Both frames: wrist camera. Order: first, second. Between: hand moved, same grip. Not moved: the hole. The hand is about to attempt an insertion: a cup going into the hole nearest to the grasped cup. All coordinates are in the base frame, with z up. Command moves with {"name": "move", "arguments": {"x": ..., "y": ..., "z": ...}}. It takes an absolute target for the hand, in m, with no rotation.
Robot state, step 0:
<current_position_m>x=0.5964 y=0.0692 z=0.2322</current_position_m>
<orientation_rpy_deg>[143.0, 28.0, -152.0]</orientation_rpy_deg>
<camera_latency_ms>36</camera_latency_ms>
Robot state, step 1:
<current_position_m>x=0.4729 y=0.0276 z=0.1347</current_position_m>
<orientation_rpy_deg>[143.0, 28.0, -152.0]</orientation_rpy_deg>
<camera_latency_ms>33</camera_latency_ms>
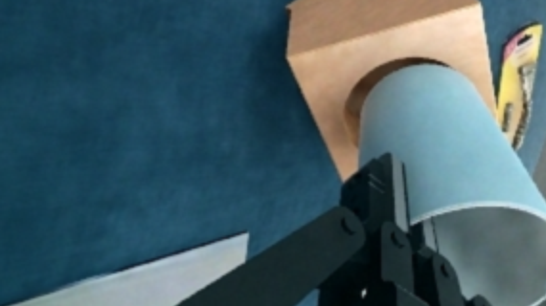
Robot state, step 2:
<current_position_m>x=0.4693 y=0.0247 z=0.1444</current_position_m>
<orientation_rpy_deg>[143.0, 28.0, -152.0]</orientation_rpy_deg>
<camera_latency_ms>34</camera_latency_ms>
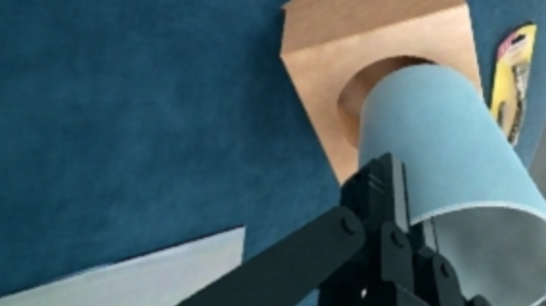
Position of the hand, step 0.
x=0.5964 y=0.0692 z=0.2322
